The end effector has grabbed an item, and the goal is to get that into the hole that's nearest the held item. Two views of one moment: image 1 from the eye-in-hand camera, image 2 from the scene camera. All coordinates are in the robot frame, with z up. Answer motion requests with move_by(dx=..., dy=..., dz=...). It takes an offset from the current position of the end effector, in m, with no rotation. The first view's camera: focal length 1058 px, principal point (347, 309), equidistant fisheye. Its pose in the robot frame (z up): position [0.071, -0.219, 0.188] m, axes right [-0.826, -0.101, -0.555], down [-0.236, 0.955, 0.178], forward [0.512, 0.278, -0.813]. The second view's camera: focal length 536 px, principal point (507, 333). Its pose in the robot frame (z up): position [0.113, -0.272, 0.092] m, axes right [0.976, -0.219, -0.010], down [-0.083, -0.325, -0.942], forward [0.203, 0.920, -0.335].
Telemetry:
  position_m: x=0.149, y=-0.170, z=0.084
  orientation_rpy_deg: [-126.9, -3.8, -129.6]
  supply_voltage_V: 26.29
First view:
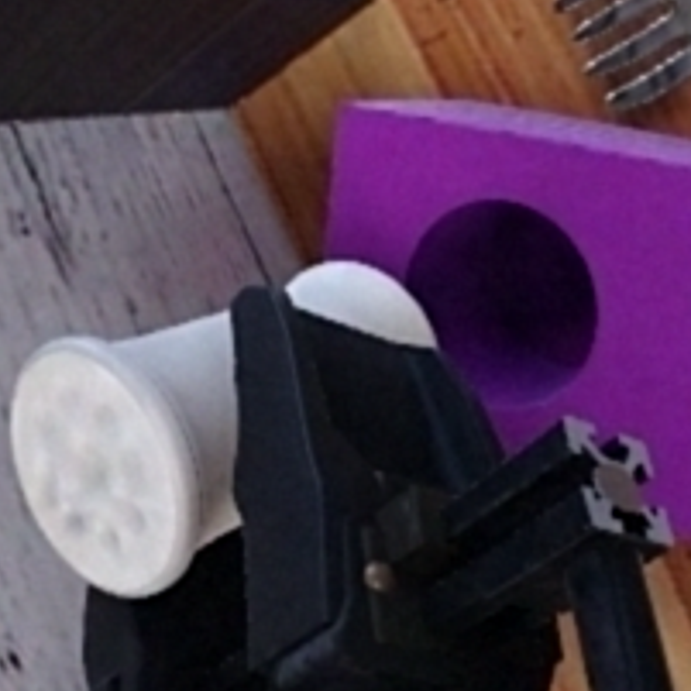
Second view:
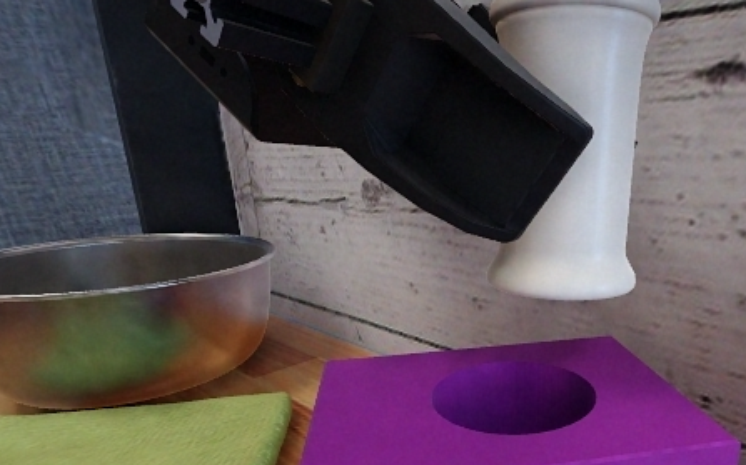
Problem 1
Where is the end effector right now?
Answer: x=0.149, y=-0.170, z=0.084
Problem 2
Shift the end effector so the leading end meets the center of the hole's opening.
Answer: move_by(dx=-0.012, dy=-0.008, dz=-0.020)
